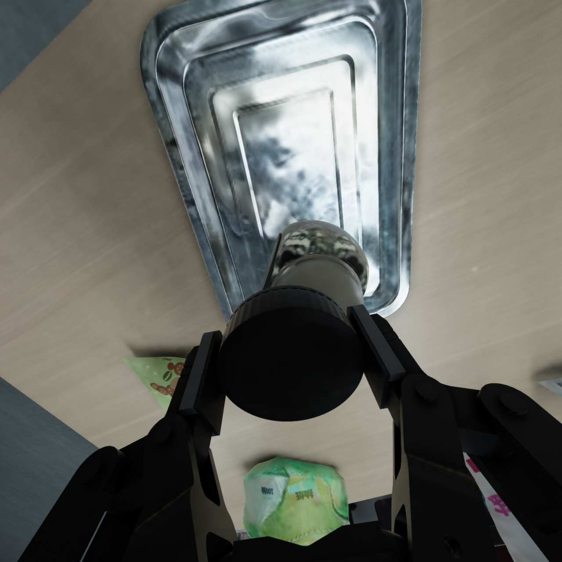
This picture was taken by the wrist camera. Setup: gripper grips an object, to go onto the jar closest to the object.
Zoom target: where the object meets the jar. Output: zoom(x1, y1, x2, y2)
zoom(180, 220, 410, 450)
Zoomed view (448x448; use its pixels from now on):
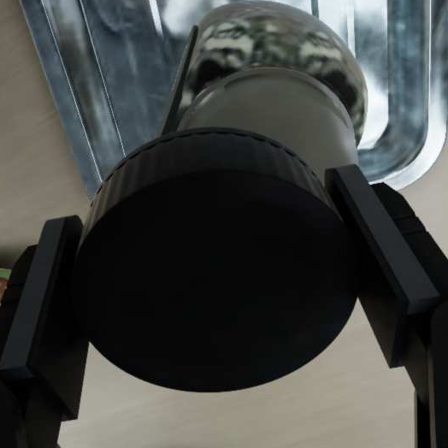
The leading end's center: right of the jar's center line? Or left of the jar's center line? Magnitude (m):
left, 0.0193 m
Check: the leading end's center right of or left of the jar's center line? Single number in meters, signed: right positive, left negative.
-0.0193
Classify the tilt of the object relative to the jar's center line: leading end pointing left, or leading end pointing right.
left
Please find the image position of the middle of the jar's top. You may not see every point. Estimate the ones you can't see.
[269, 175]
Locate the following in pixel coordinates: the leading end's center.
[210, 237]
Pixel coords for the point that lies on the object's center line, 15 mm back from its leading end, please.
[214, 280]
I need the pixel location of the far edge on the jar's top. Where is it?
[277, 246]
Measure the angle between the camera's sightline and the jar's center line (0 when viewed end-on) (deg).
32°
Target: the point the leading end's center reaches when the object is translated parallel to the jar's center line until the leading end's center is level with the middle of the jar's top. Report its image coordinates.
[209, 184]
